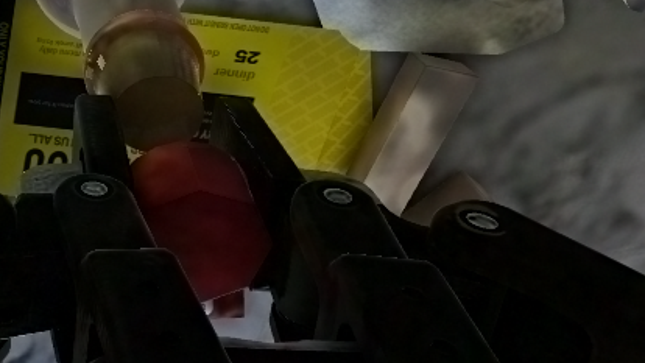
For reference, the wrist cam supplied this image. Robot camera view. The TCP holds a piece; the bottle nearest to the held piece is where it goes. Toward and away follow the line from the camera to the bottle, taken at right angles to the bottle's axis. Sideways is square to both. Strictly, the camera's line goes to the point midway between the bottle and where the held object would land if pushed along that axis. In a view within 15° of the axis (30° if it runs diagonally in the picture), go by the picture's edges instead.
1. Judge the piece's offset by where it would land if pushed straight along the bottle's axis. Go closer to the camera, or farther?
Closer.
